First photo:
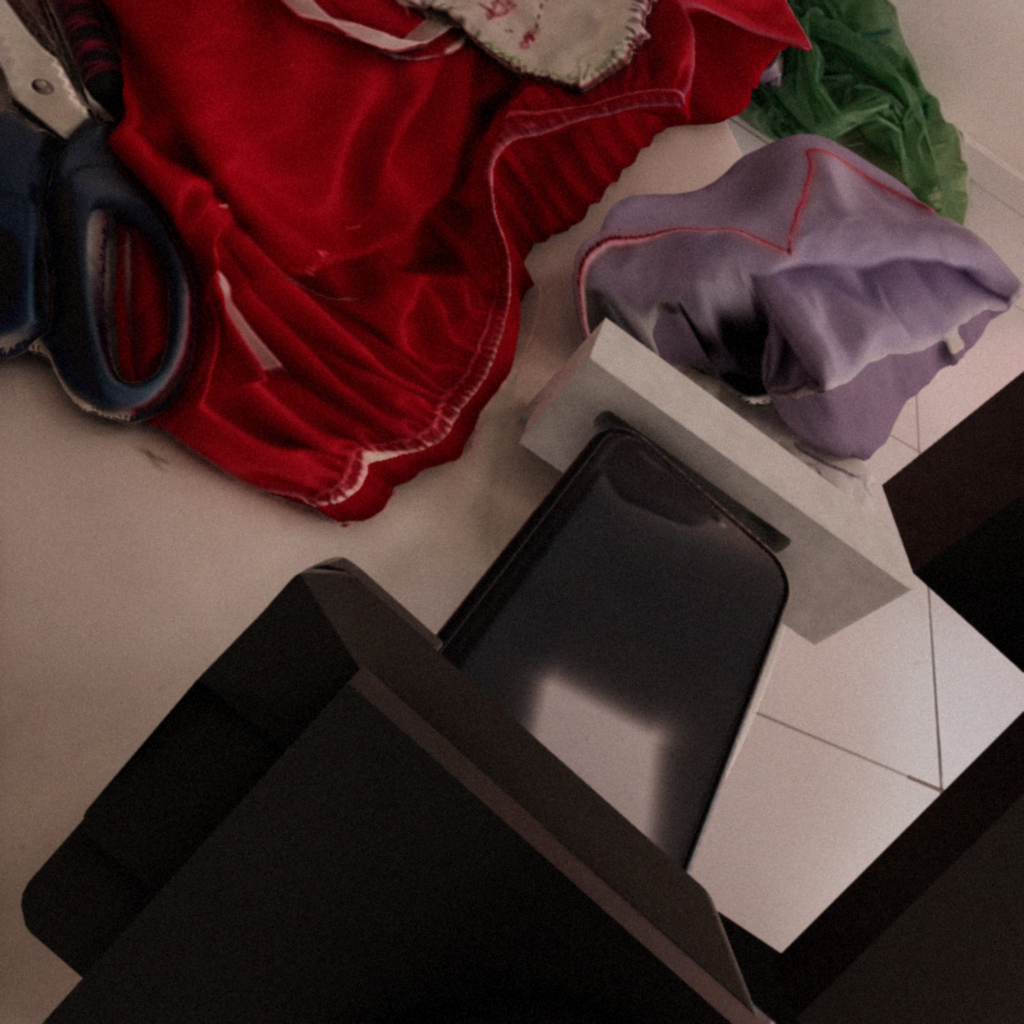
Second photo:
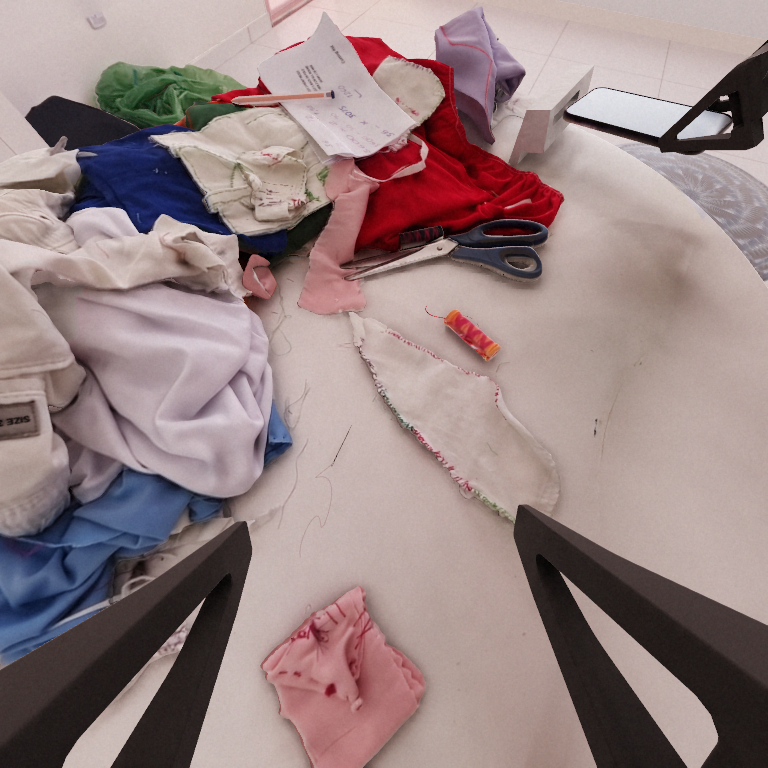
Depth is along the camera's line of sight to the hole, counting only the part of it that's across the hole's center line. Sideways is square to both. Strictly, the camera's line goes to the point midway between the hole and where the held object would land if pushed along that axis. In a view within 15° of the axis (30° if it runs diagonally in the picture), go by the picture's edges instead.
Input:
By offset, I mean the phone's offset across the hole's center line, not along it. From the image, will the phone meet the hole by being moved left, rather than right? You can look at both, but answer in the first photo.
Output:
Yes

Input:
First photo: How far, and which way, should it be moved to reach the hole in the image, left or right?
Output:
4 mm left

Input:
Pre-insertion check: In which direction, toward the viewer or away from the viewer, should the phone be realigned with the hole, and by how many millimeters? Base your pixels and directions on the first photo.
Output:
Away from the viewer, 4 mm

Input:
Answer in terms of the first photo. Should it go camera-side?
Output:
No.

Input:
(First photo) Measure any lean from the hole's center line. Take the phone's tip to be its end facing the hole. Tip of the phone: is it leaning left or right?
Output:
Right.

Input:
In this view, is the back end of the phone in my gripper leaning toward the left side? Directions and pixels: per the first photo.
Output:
Yes

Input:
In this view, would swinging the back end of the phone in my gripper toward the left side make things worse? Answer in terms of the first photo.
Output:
Yes
